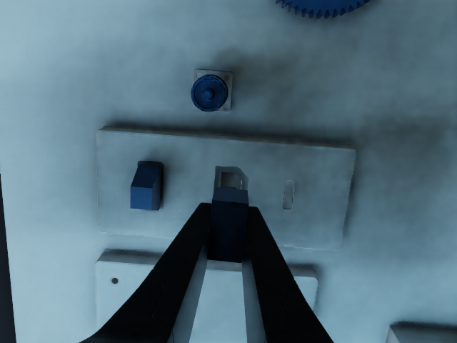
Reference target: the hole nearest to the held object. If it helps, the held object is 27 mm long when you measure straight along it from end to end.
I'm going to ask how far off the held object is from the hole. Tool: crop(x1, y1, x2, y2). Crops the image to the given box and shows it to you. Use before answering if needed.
crop(160, 140, 290, 270)
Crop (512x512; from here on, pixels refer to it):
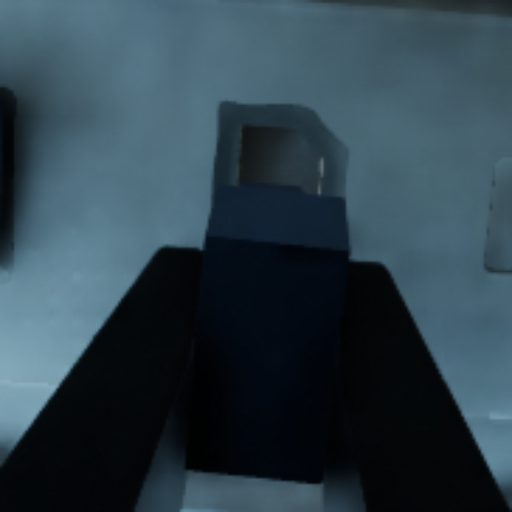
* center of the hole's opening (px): (277, 203)
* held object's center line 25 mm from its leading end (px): (264, 354)
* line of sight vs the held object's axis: 18 deg
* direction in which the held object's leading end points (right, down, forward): [0.03, -0.22, 0.98]
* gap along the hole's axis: 25 mm
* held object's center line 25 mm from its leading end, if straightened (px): (265, 368)
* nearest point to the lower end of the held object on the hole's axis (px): (272, 279)
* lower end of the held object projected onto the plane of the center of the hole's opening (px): (276, 188)
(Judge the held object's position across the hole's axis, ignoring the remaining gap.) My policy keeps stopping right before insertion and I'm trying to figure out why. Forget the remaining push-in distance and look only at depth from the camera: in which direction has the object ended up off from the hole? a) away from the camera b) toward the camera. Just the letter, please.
b
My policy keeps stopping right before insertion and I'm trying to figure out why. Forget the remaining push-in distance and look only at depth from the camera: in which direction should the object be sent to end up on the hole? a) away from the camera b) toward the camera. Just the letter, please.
a
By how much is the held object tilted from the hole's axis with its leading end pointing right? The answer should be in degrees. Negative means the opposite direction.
0
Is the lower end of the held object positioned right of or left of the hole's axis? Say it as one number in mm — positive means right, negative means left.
0
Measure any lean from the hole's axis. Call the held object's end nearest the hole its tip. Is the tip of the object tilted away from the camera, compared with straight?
Yes
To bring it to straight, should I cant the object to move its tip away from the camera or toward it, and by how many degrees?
Tip toward the camera, 3°
